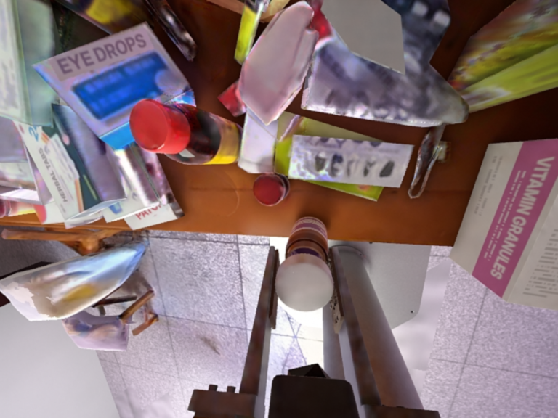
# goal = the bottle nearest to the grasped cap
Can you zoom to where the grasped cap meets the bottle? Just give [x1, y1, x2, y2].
[250, 220, 350, 320]
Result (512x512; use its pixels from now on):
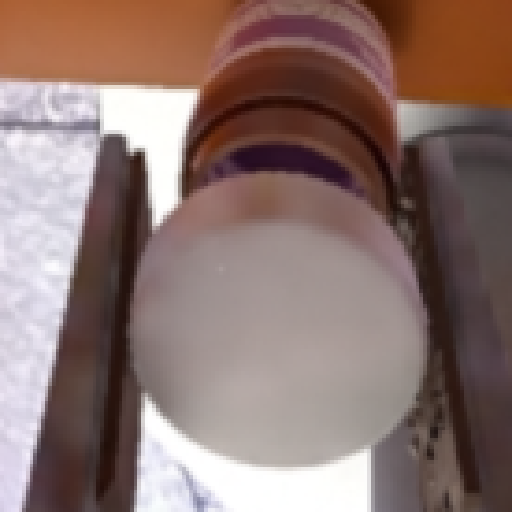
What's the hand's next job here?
Swing the grasped cap's rear end 6 degrees left, pivoting on its leading end. Then guide it straight on.
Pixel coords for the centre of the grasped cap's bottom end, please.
(274, 297)
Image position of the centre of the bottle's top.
(281, 227)
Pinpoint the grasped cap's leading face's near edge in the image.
(289, 171)
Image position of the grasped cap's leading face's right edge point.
(415, 315)
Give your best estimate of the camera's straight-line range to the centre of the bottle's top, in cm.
15.2 cm
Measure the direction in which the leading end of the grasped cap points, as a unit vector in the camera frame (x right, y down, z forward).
[0.09, -0.25, 0.96]
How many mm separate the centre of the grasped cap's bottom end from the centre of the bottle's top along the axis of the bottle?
17.5 mm
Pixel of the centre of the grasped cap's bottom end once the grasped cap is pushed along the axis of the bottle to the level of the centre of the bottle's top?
(283, 226)
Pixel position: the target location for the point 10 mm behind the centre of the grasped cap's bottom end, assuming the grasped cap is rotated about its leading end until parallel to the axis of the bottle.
(268, 347)
